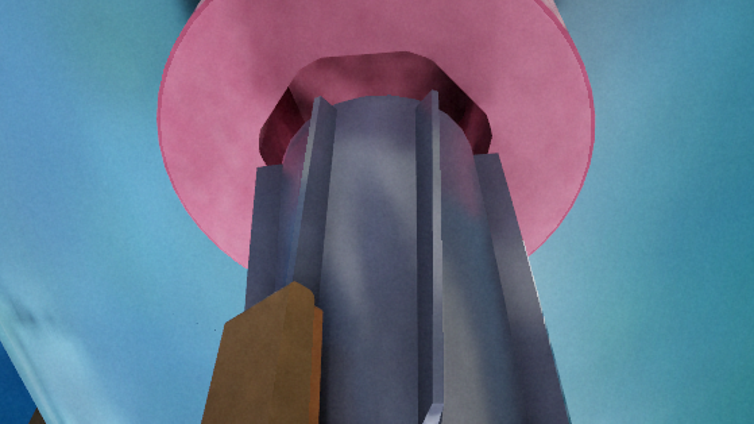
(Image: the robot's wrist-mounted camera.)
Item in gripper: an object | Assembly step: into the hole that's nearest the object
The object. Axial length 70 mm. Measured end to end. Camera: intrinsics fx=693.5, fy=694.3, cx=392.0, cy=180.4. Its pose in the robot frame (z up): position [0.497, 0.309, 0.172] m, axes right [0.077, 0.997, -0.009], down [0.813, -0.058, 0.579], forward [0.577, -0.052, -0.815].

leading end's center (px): (378, 172)
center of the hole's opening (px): (376, 155)
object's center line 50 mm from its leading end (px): (398, 389)
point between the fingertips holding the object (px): (403, 383)
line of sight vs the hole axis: 33°
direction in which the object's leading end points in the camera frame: [-0.08, -0.69, 0.72]
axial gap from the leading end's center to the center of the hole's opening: 7 mm
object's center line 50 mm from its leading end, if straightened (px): (369, 362)
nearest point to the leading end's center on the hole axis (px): (375, 174)
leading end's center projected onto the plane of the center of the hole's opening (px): (379, 152)

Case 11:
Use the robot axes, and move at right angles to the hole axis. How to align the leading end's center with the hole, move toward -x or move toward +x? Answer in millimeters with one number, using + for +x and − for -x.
1

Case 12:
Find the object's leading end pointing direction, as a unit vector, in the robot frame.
[-0.15, -0.08, -0.99]

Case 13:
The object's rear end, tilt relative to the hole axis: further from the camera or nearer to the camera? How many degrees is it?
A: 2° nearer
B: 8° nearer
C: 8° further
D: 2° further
C

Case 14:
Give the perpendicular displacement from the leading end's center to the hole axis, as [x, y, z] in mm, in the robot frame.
[0.6, -0.8, 0.0]

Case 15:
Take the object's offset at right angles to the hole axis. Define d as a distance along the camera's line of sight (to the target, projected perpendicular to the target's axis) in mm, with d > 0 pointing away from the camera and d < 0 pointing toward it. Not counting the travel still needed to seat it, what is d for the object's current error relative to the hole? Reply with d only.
-1

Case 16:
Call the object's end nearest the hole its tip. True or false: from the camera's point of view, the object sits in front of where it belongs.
True
